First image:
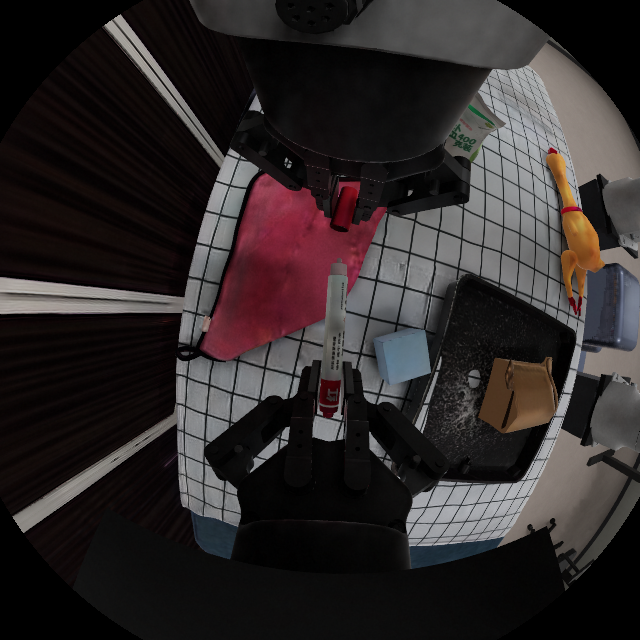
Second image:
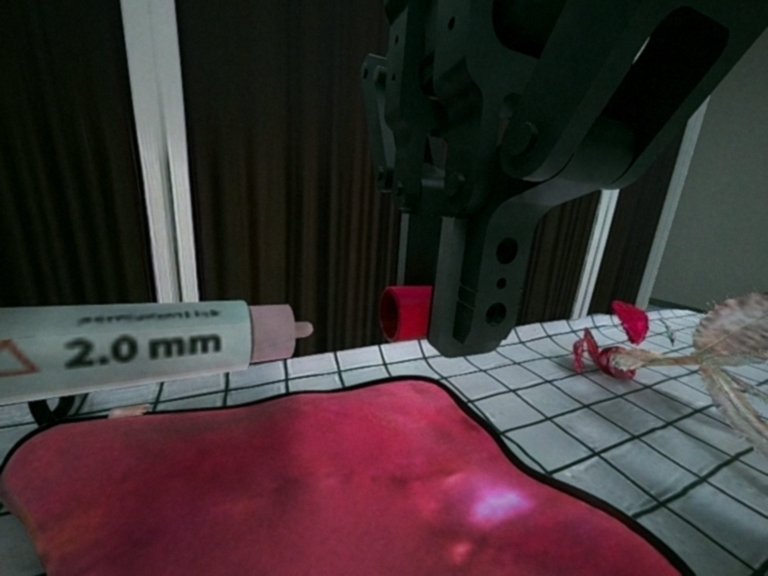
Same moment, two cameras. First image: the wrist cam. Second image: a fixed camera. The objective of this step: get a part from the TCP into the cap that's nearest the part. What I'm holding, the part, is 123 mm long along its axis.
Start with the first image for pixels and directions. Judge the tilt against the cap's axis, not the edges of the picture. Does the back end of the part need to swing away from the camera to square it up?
Yes
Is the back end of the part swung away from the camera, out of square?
No
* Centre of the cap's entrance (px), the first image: [339, 228]
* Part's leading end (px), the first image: [339, 257]
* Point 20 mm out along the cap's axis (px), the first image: [333, 252]
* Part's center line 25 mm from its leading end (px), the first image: [337, 289]
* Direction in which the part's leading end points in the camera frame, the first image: [0.07, -1.00, 0.04]
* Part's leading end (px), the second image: [312, 328]
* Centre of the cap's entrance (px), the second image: [388, 314]
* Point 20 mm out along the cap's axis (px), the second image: [320, 319]
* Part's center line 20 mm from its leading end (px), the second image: [221, 336]
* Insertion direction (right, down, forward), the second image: [0.93, -0.04, 0.36]
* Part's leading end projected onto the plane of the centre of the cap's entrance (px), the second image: [396, 321]
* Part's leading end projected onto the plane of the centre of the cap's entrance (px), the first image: [346, 230]
